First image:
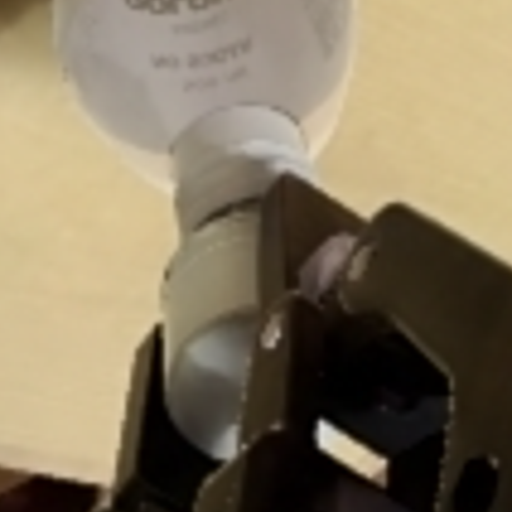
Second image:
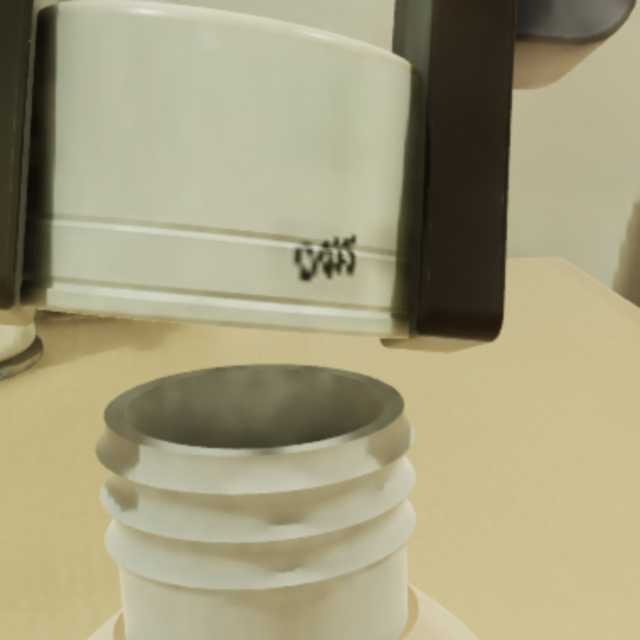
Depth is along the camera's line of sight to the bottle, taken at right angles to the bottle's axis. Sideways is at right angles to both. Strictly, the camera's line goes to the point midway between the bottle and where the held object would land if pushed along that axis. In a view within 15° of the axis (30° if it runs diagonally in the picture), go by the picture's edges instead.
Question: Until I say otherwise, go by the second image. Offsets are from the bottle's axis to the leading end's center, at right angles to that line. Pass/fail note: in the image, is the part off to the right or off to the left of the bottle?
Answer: Off to the left
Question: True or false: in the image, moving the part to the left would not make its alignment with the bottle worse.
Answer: False
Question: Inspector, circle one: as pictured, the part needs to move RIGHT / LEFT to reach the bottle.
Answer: Right
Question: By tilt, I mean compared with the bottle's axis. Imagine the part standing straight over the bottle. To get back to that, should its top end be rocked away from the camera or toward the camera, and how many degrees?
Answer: Toward the camera, 14 degrees.
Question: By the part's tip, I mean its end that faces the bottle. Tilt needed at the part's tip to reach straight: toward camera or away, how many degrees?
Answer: Away, 14°
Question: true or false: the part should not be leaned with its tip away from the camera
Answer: false
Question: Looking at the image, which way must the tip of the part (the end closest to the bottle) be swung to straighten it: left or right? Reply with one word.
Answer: right
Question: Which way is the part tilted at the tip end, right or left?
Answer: Left
